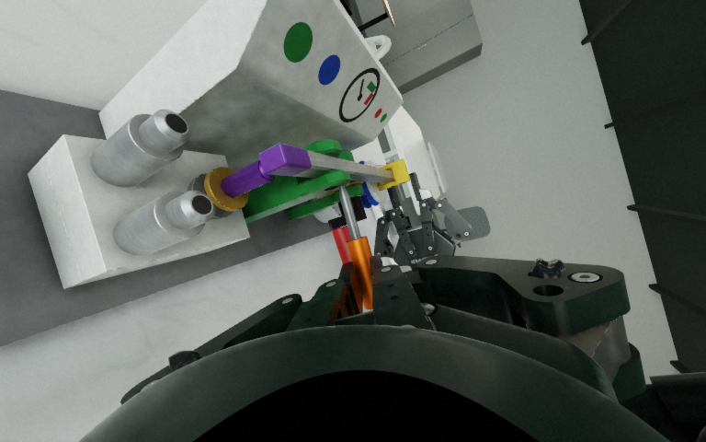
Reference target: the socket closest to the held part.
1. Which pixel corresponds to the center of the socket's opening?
(331, 188)
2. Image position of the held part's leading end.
(341, 186)
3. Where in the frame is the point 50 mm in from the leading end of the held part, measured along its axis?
(364, 265)
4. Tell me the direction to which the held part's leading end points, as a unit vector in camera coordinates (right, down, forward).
[-0.27, -0.96, -0.01]
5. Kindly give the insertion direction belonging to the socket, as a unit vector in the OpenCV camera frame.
[-0.29, -0.96, 0.00]
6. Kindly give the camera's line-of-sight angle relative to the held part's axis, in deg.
82.0°
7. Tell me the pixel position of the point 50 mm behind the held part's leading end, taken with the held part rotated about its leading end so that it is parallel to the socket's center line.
(365, 265)
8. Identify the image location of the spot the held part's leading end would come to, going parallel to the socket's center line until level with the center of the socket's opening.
(340, 184)
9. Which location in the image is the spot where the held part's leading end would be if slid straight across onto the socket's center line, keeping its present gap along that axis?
(332, 189)
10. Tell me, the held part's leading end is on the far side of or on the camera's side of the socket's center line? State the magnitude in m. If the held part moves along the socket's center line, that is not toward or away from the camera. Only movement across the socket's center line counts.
Hard to tell from this view: probably between 0.0100 m to the camera's side and 0.0070 m to the far side. I'd look again from closer, or from another side.
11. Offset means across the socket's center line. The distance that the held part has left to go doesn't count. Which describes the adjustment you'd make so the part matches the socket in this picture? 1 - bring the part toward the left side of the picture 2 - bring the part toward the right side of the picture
1
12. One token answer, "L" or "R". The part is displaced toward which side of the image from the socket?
R
